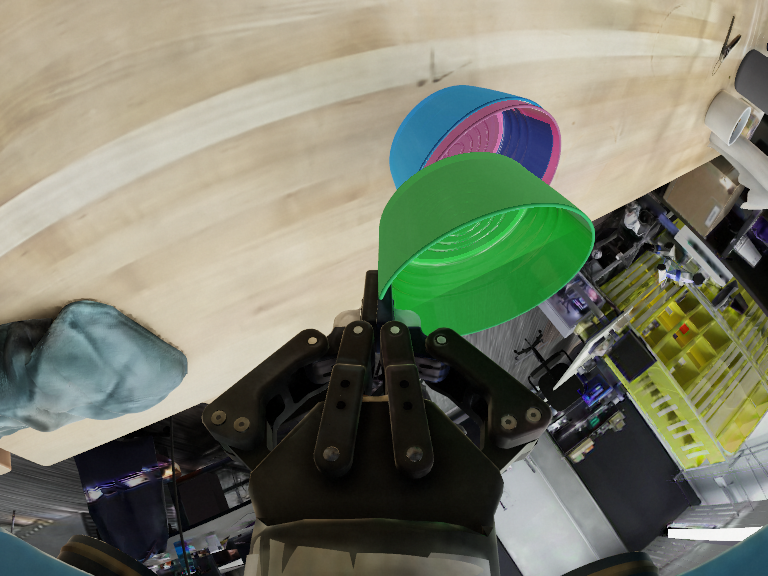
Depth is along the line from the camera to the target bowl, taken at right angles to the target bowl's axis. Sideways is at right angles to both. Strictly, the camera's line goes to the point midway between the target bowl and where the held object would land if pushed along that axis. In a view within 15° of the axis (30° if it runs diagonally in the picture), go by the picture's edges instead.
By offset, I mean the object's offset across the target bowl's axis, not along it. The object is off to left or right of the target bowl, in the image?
Left

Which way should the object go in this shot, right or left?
It should go right.

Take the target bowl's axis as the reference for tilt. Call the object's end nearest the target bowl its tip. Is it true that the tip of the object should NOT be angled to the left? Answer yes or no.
no

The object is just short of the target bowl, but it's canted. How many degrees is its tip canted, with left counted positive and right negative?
-14°

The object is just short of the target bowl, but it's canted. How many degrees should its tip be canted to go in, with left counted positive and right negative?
+14°

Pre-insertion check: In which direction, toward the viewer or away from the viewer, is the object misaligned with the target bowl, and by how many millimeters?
Toward the viewer, 27.4 mm

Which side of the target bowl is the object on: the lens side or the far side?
the lens side

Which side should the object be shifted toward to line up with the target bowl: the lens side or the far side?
the far side
